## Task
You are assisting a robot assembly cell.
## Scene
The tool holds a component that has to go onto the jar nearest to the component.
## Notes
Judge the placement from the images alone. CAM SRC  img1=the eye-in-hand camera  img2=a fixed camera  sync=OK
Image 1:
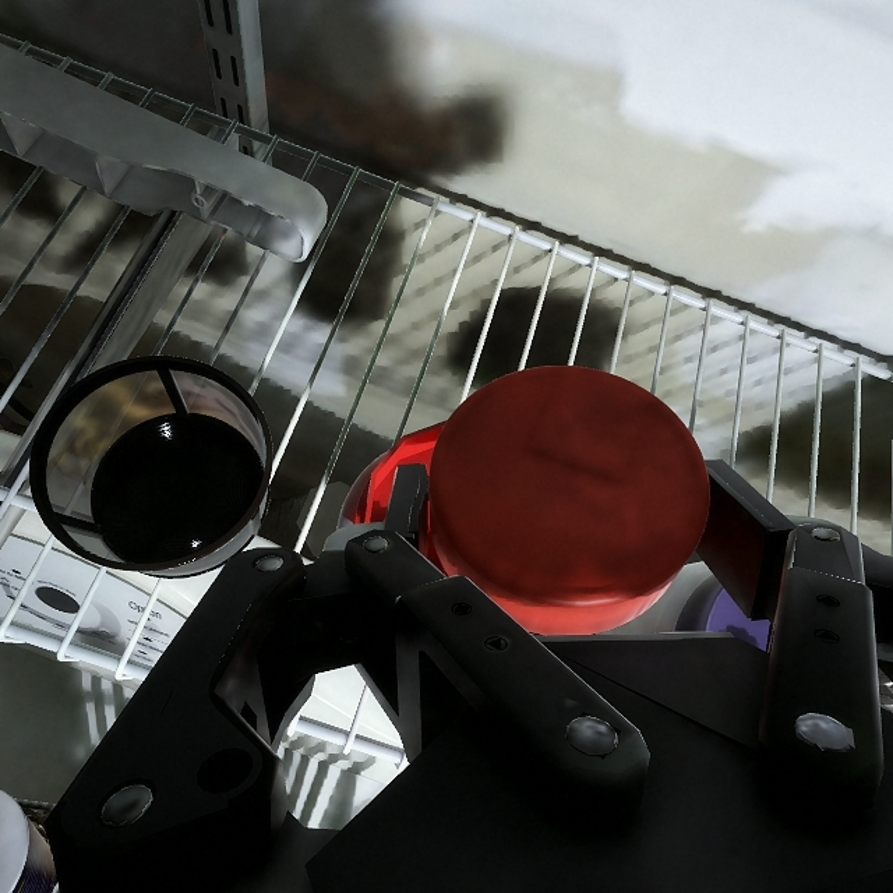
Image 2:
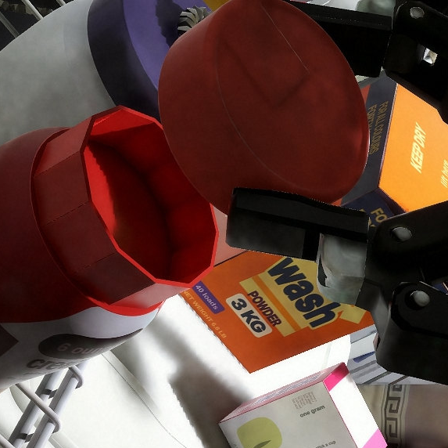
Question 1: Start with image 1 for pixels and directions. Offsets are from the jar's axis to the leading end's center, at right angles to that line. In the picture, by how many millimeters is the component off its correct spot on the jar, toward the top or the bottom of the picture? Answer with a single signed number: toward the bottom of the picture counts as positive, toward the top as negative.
+6.8 mm

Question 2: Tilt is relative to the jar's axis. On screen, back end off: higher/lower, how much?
Higher, 11.0°

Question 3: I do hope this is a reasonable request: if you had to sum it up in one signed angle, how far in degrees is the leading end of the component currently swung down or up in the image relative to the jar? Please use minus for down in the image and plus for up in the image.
-11.0°

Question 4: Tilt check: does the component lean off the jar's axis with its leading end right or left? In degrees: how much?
Right, 11.8°

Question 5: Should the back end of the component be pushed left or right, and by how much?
Right, 11.8°

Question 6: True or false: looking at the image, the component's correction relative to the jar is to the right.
False

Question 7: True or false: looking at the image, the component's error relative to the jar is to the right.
True
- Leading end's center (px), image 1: (555, 513)
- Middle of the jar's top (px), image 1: (464, 510)
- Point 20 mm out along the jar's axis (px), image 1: (480, 491)
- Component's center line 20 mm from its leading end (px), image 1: (565, 475)
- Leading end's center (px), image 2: (245, 126)
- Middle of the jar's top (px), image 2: (156, 194)
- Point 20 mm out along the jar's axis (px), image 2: (209, 166)
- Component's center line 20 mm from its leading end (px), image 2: (290, 99)
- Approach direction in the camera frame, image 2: [-0.82, 0.38, 0.43]
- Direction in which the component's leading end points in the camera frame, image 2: [-0.68, 0.31, 0.67]
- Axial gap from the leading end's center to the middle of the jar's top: 27.0 mm
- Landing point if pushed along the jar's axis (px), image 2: (176, 163)
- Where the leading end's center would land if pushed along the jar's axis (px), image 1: (524, 536)
